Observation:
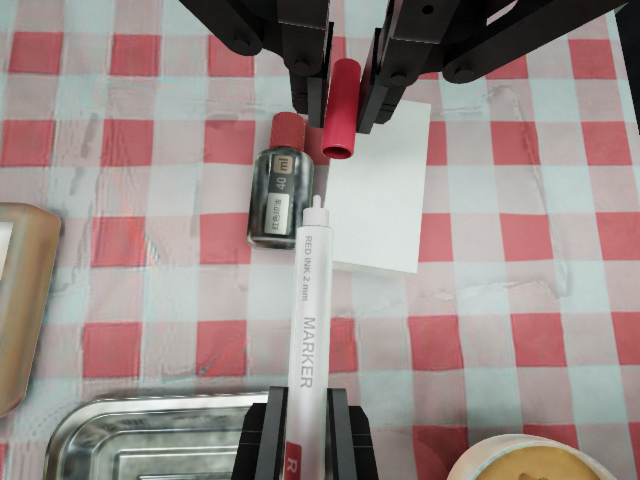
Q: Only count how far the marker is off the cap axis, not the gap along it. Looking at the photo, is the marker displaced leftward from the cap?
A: Yes

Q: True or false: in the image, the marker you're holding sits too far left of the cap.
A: True

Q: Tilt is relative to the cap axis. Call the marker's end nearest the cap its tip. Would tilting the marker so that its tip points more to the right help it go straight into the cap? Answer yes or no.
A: yes
